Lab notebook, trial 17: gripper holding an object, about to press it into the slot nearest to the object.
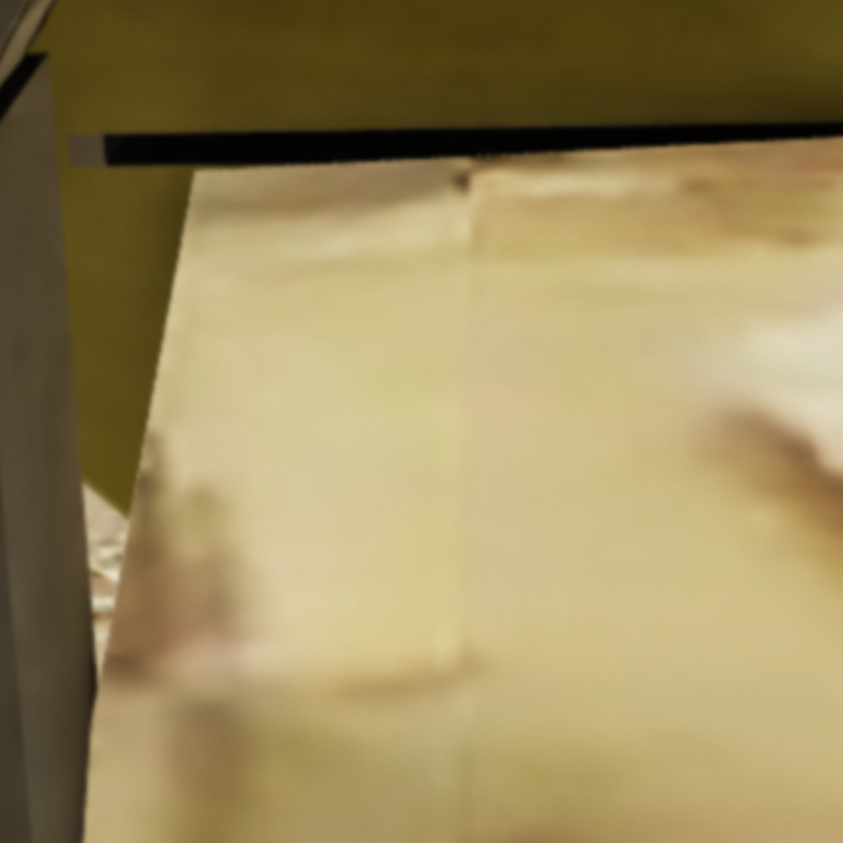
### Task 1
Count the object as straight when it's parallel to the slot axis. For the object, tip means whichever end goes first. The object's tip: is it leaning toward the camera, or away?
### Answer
toward
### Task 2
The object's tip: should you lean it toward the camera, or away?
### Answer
away
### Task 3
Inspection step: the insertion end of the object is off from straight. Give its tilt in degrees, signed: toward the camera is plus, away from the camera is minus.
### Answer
7°
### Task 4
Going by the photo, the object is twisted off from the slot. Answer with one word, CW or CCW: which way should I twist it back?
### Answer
CCW
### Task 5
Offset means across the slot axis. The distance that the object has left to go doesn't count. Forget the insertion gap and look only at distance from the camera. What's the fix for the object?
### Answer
Move it away from the camera.
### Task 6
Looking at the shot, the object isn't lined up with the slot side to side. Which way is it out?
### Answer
Right
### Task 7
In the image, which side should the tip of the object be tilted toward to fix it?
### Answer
Right
